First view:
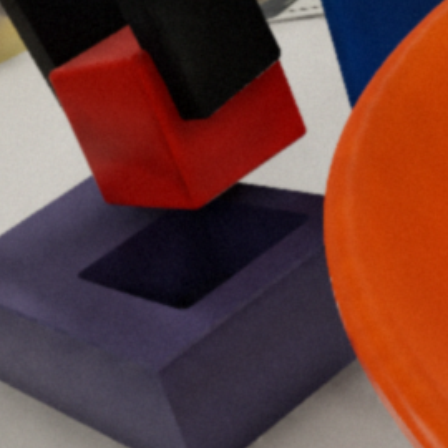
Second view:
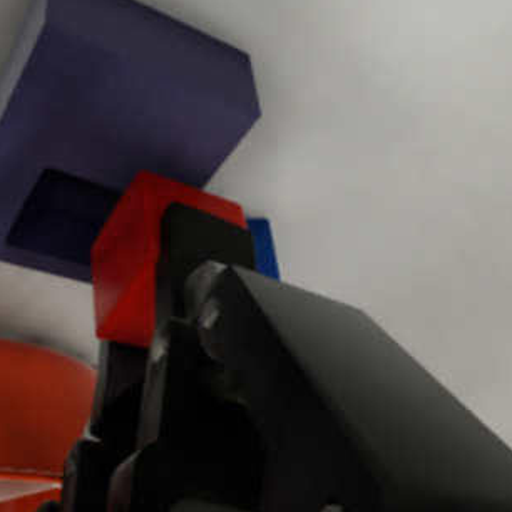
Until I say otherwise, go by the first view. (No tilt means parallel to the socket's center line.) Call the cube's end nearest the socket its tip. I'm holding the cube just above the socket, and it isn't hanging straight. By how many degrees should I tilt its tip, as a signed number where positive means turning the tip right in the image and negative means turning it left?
-4°

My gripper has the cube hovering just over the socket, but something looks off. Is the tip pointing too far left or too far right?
Too far right.

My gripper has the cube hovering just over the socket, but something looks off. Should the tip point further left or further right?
Further left.

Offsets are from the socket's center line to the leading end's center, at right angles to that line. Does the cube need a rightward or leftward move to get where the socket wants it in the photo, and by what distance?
Leftward, 7 mm

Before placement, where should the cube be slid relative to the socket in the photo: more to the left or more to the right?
It should be slid more to the left.

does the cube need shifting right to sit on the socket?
no

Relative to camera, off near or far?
Far

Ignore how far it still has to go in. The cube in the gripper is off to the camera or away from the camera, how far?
Away from the camera, 21 mm.

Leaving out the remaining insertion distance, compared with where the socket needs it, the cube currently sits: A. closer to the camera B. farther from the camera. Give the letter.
B

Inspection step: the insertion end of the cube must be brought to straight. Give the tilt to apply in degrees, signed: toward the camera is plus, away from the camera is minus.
-5°

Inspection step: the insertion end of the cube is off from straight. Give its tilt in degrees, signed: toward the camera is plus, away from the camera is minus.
5°
